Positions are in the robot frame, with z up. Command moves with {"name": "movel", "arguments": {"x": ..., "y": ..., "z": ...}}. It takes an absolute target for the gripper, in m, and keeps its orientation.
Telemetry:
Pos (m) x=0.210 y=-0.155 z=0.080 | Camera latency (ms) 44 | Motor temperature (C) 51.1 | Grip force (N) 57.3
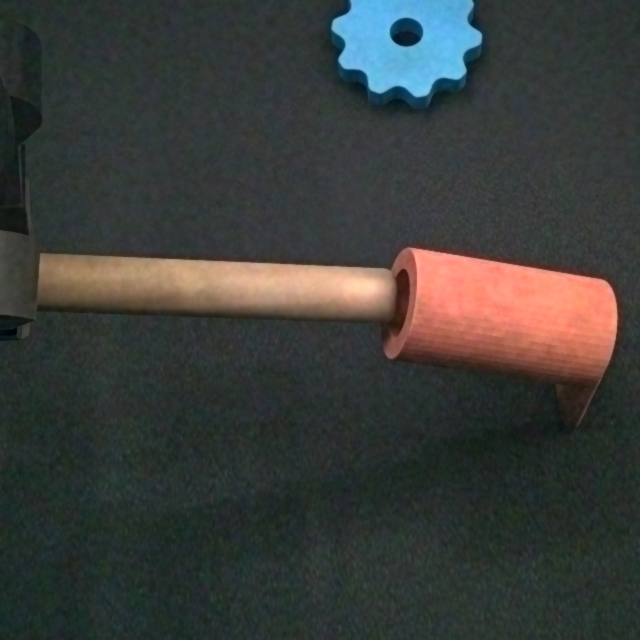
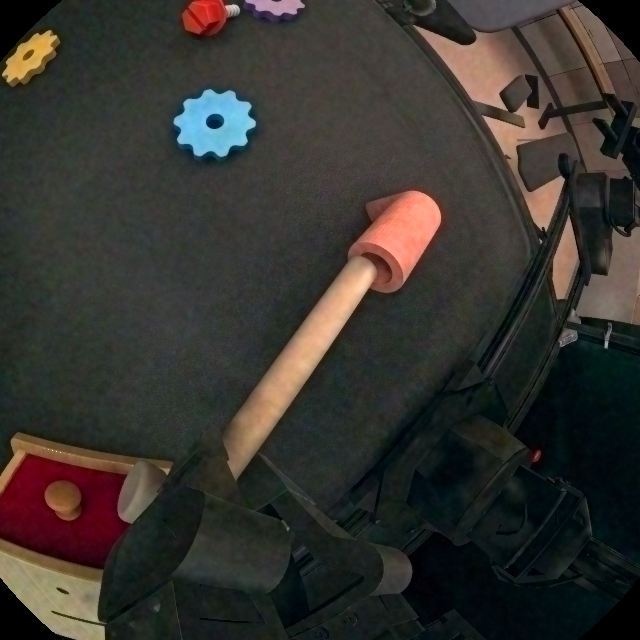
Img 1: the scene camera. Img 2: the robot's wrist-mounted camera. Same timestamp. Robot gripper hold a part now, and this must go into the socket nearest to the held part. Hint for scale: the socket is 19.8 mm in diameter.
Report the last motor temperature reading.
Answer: 51.1 C
